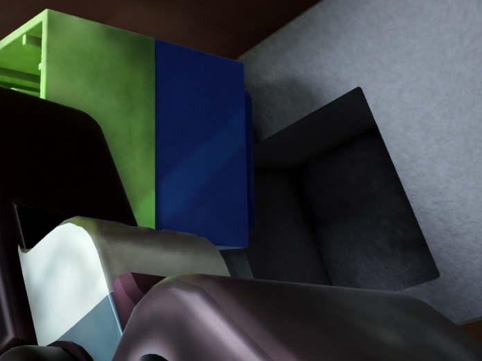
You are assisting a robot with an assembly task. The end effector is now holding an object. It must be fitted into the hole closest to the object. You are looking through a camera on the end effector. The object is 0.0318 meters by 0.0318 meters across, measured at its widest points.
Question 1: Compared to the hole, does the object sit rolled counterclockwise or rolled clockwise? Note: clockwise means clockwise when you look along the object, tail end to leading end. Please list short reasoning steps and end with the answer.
Across its leading end, its midline runs from [203, 101] to [205, 239]
Matched to the hole, that would run from [190, 108] to [218, 235]
So it's rolled about 16° clockwise
=> Clockwise
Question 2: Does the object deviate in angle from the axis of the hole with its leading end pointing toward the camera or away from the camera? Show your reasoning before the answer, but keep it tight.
Leading end at [204, 169]
10 mm back along its center line: [162, 163]
If it were straight, that would be at [167, 167]
The difference has a component of 5.9 px away from the camera
At about 4.02 px/mm, that's 5.9 / 4.02 = 1.5 mm
Its tail end leans asin(1.5 / 10) = 9° that way, so its leading end points toward the camera
=> Toward
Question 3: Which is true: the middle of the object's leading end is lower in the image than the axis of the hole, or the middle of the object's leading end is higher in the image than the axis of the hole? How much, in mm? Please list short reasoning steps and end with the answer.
Leading end at [204, 169], hole at [313, 214]
Gap along the axis ≈ 5.7 mm
Pushed straight in, it lands at [223, 170]
Its miss has a component of 42.9 px up in the image
Scale that way ≈ 5.42 px/mm
Offset = 42.9 / 5.42 = 7.9 mm
=> Higher, 7.9 mm
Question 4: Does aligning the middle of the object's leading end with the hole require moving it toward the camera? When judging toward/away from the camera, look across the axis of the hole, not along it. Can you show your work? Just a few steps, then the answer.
Leading end at [204, 169], hole at [313, 214]
Gap along the axis ≈ 5.7 mm
Pushed straight in, it lands at [223, 170]
Its miss has a component of 90.5 px away from the camera
Scale that way ≈ 4.51 px/mm
Offset = 90.5 / 4.51 = 20.1 mm
=> Yes
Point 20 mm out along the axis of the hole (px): [243, 216]
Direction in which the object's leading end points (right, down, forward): [0.82, 0.12, 0.56]
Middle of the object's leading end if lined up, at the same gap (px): [295, 214]
